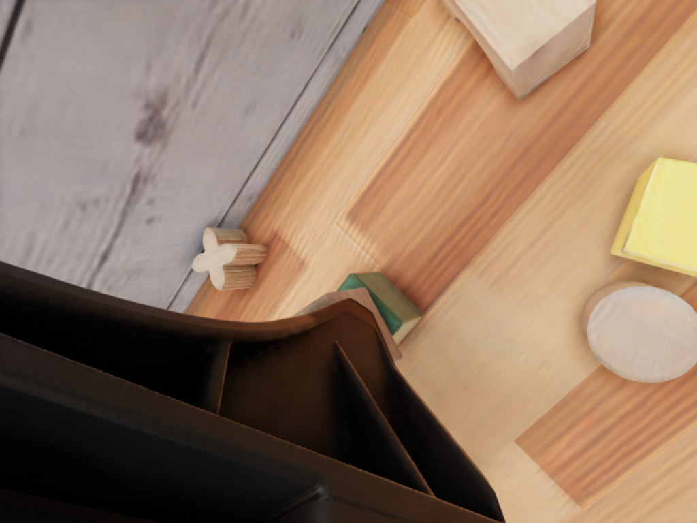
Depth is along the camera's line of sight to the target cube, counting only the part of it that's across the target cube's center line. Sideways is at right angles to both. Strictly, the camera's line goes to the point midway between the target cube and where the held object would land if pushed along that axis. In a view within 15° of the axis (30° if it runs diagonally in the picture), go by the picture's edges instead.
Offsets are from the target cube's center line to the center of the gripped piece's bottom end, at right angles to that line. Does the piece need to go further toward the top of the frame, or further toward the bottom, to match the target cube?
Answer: Further toward the top

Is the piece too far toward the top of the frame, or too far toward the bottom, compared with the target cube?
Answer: Too far toward the bottom

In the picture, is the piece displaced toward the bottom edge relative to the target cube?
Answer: Yes

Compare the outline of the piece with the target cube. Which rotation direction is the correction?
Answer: Counterclockwise

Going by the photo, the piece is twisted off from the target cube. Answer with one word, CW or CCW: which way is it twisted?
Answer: CW
